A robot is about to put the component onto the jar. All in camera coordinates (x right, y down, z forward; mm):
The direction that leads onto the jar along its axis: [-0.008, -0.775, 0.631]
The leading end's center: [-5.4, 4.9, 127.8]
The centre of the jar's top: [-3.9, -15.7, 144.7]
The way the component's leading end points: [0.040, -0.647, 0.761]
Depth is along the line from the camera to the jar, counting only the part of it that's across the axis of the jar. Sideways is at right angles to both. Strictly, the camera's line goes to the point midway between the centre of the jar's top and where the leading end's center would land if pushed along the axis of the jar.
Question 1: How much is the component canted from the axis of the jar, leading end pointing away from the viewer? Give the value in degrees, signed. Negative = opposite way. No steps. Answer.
+10
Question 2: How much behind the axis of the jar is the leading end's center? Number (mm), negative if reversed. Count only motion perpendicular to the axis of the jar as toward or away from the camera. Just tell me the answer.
0
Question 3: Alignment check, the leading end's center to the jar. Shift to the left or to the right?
Right
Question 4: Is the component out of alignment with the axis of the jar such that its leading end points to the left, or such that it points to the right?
Right
